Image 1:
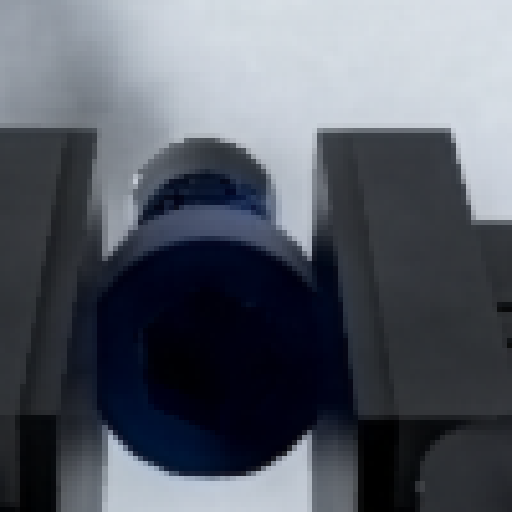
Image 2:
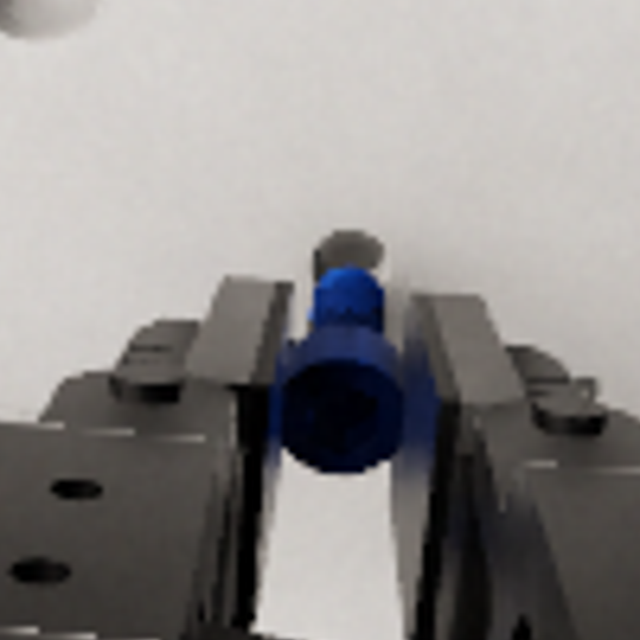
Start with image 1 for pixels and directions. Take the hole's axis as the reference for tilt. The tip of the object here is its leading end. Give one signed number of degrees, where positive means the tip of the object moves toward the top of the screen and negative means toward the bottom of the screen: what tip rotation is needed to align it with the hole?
2
